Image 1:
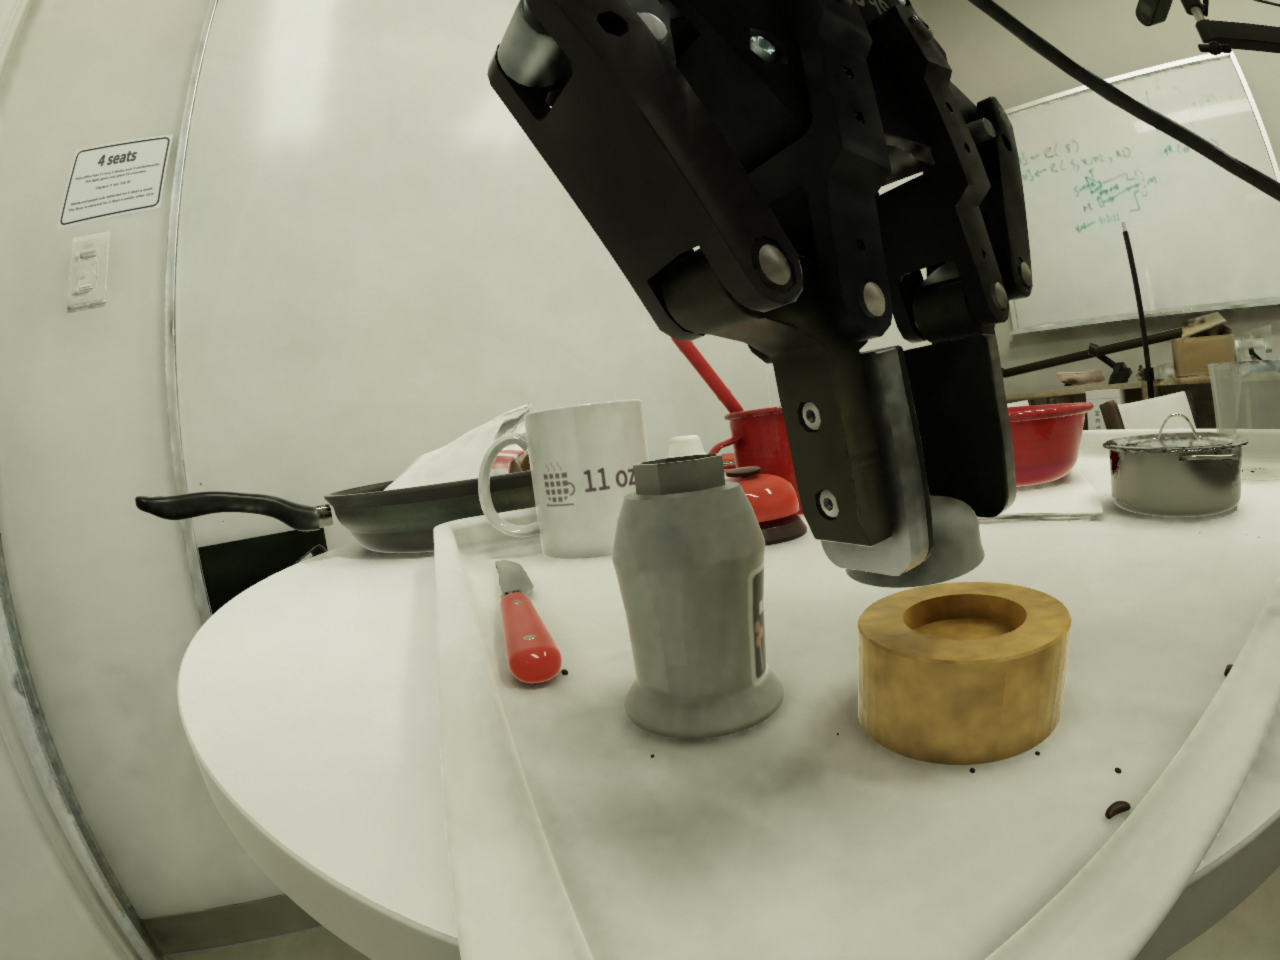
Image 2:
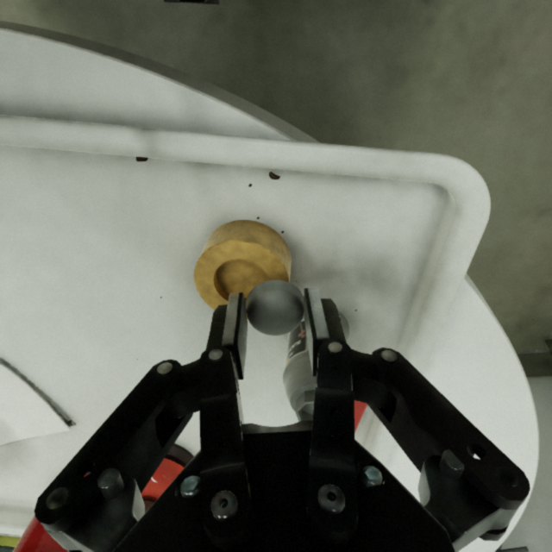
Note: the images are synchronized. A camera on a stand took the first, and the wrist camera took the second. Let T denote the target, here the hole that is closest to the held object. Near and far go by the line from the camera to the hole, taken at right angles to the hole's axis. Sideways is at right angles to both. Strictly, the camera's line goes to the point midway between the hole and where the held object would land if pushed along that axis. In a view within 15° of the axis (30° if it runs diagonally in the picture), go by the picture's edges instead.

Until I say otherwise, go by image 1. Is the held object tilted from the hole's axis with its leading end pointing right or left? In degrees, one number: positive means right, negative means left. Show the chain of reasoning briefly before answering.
Leading end at (914, 559)
10 mm back along its center line: (910, 512)
If it were straight, that would be at (912, 511)
The difference has a component of 2.6 px left
At about 4.77 px/mm, that's 2.6 / 4.77 = 0.5 mm
Its rear end leans asin(0.5 / 10) = 3° that way, so its leading end points right
=> 3
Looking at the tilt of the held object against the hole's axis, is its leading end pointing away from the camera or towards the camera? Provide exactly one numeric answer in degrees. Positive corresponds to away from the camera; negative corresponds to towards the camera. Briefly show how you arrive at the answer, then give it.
If it were straight, the held object would be seen about 75° from end-on
It's seen about 70° from end-on
Its rear end leans 75 - 70 = 5° towards the camera, so its leading end points away from the camera
=> 5
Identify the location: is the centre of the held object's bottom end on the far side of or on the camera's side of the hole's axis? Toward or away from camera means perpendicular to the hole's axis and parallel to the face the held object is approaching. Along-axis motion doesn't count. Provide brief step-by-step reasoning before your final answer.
Image 1: leading end at (914, 559), hole at (964, 614)
Image 2: leading end at (275, 304), hole at (241, 283)
Let g be the gap along the axis, d the offset away from image 1's camera, and s the offset to the right in image 1
s ≈ -11.5 mm
In image 1 it looks 11.5 mm out along the axis: 0.94 g + 0.35 d + 0.01 s = 11.5
In image 2 it looks 19.3 mm across the axis (right is positive): -0.62 d - 0.79 s = 19.3
Solving: g = 18.5 mm, d = -16.5 mm
=> Camera's side
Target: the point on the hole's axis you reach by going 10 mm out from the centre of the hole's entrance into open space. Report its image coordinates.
(965, 574)
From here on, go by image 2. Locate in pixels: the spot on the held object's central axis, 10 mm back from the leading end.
(275, 317)
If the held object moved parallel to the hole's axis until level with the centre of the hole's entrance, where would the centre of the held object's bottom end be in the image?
(277, 283)
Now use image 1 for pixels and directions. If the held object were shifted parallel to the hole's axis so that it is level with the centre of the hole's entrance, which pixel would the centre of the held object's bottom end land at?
(915, 642)
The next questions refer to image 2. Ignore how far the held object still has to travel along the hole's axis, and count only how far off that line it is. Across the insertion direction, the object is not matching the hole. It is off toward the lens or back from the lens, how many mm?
Toward the lens, 4.5 mm.
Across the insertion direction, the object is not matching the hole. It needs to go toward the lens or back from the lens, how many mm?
Back from the lens, 4.5 mm.
